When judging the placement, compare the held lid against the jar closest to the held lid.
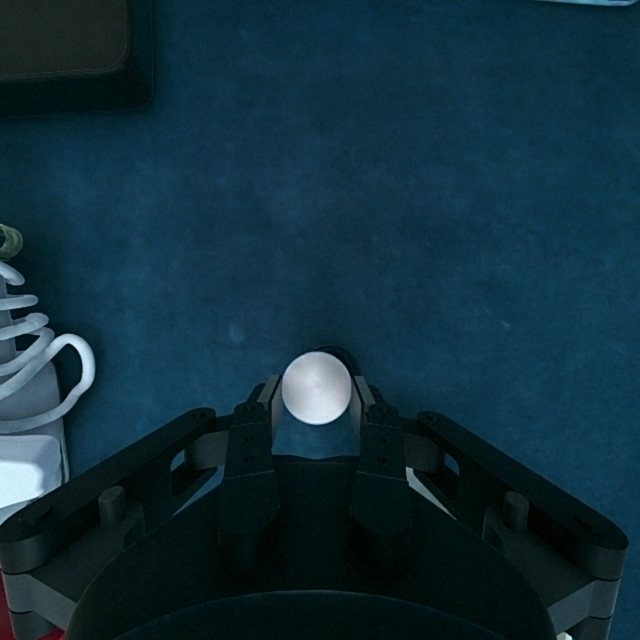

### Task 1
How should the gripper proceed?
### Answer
Shift the held lid 8 mm to the right and 3 mm toward the top of the picture. Then guide it straight on.

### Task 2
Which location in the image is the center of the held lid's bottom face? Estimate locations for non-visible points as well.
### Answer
(316,384)

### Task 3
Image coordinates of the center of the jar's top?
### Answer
(330,379)

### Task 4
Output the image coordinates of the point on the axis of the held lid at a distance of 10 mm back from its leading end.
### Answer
(316,387)

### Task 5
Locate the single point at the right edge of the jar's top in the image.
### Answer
(359,379)

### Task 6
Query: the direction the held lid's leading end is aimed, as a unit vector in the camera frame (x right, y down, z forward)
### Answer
[-0.01, 0.09, 1.00]

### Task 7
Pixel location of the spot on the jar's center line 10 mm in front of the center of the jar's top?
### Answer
(331,381)

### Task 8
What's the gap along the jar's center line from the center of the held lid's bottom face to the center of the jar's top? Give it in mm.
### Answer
Unclear when looking along the axis: probably 0 to 7 mm. A look from the side would help.

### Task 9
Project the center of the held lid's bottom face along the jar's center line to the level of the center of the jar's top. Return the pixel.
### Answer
(316,383)

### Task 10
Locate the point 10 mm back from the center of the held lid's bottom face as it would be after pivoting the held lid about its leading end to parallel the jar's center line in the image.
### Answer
(316,387)
